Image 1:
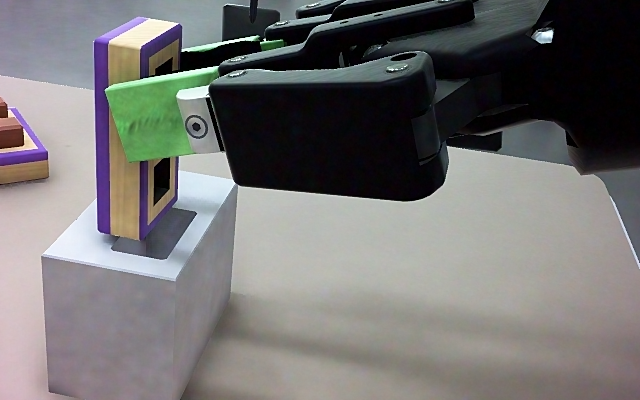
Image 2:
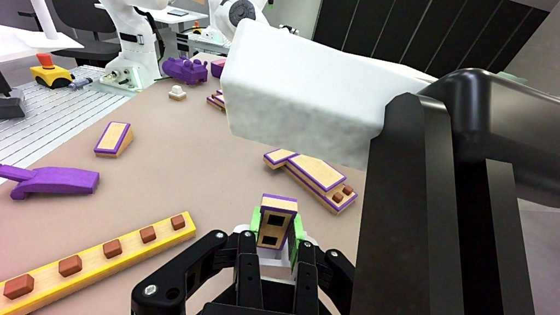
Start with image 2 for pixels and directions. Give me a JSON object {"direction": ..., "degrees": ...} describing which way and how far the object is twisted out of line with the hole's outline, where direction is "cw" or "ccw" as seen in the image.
{"direction": "cw", "degrees": 3}

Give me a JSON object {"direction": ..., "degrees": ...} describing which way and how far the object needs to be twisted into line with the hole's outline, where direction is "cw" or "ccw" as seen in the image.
{"direction": "ccw", "degrees": 3}

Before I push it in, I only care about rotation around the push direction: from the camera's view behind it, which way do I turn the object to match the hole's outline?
Counterclockwise

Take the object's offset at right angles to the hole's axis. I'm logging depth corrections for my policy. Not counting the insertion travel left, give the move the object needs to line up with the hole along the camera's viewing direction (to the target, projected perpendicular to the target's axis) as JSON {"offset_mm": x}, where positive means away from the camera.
{"offset_mm": -7.0}

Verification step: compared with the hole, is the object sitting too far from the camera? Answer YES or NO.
YES
